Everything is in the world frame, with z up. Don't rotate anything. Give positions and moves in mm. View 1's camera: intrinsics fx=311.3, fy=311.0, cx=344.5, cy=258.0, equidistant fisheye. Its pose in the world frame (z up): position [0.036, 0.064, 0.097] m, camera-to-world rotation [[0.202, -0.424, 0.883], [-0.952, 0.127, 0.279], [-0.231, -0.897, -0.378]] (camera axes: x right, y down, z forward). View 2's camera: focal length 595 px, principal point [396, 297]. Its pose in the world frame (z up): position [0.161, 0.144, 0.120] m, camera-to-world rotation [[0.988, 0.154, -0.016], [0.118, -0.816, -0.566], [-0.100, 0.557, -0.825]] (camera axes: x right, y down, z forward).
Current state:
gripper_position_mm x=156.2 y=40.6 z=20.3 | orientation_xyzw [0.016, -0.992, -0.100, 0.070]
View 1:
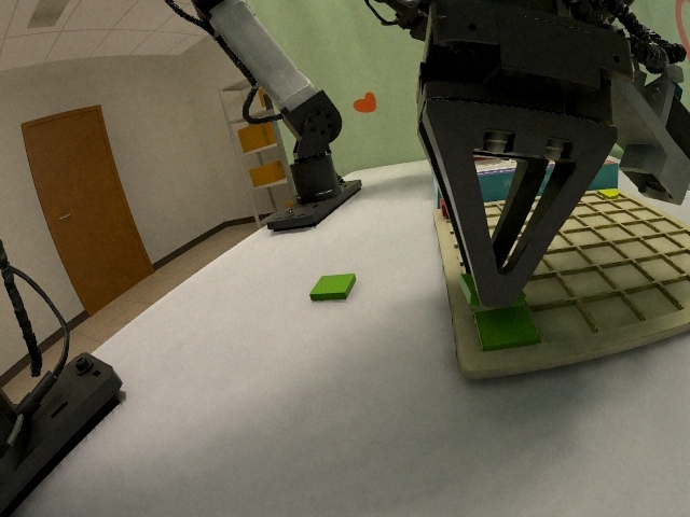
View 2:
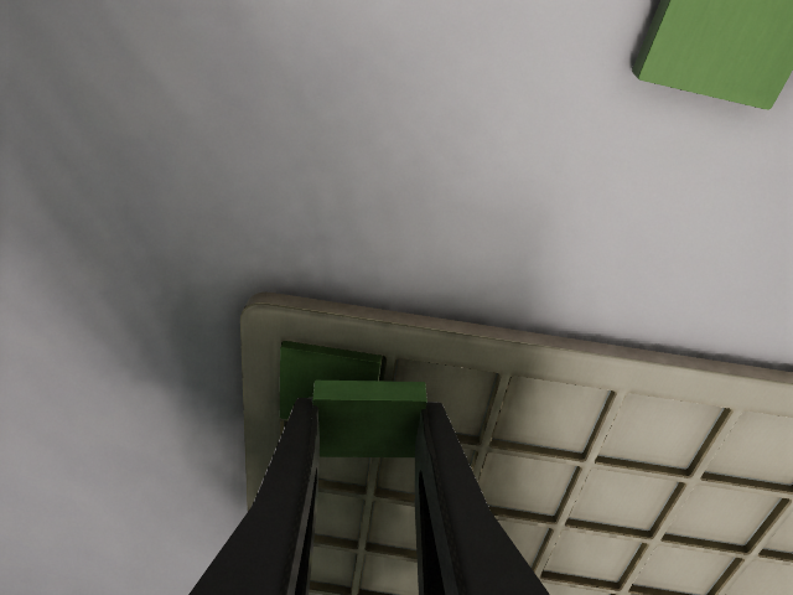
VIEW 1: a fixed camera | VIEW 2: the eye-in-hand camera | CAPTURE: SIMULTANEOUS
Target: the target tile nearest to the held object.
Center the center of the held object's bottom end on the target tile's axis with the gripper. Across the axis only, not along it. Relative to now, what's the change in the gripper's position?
x=-11.7 y=-4.9 z=0.0
